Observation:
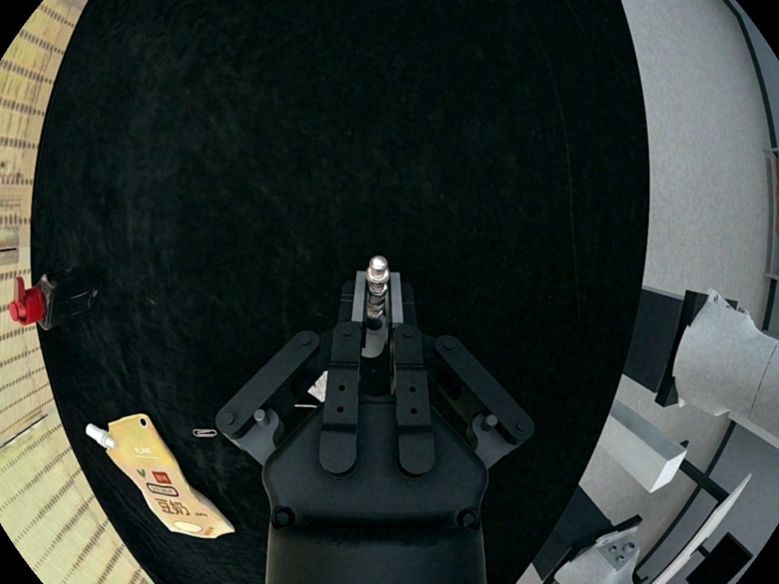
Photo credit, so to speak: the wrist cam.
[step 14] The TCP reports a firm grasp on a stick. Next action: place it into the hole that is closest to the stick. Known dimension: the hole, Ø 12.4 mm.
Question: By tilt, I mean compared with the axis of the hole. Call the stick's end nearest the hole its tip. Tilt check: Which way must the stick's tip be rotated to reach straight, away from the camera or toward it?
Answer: The tip must be rotated 25° toward the camera.

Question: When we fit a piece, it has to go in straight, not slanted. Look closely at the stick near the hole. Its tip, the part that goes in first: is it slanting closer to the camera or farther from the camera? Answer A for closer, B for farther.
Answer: B
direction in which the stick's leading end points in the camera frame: [-0.07, 0.35, 0.94]
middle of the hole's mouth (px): [373, 323]

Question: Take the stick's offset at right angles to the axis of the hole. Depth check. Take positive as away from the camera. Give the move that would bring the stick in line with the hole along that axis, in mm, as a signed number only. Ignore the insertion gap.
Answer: -5.3

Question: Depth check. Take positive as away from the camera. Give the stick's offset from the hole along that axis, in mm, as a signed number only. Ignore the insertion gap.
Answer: +5.3
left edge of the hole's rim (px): [365, 321]

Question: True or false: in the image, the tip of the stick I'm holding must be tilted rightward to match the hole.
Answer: False

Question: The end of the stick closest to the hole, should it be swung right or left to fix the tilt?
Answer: It should be swung left.
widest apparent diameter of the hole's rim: 18 px
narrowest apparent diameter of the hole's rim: 14 px
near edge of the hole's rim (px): [372, 330]
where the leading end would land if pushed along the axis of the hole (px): [373, 317]
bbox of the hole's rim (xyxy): [365, 316, 382, 330]

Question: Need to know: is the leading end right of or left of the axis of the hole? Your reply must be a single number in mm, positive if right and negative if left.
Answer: -0.9
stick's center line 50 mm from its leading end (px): [376, 285]
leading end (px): [374, 312]
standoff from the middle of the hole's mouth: 6.2 mm
